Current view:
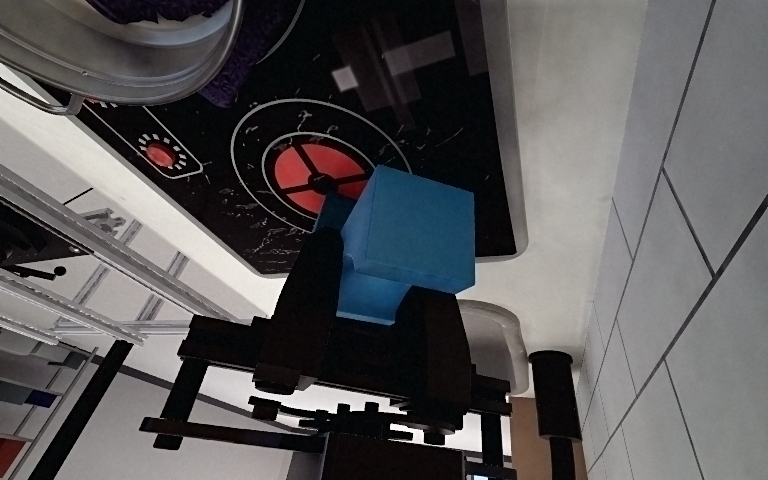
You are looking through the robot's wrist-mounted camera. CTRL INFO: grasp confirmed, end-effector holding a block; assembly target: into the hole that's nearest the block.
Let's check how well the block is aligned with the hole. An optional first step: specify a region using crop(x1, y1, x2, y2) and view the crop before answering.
crop(230, 120, 520, 410)
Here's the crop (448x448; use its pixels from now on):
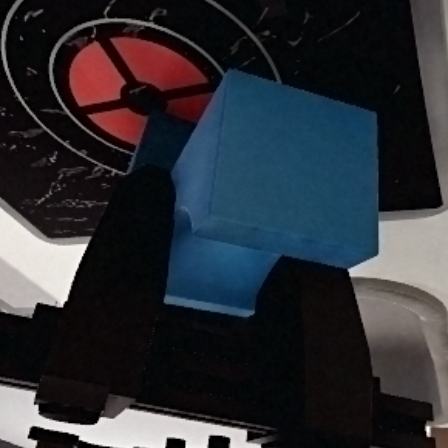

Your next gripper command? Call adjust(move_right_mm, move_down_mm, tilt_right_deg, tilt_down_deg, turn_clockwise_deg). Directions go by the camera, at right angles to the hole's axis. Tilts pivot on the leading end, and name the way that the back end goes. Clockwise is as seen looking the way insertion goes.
adjust(1.1, -1.8, 1, -9, 5)

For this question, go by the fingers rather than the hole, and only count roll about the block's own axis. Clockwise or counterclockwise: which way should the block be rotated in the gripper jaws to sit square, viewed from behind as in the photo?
Clockwise

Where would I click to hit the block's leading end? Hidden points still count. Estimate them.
[200, 256]

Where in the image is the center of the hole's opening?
[196, 262]

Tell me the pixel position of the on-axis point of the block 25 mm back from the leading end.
[230, 227]

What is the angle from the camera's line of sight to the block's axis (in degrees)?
21.8

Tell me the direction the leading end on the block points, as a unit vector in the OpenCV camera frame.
[-0.33, 0.38, 0.86]

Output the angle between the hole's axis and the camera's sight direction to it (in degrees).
29.1

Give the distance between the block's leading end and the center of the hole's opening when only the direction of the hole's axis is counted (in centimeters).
0.74

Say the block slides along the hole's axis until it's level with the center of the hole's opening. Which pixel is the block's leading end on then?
[192, 267]

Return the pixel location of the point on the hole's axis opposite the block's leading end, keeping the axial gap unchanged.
[204, 251]

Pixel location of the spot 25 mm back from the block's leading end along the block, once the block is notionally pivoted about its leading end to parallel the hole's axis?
[234, 213]
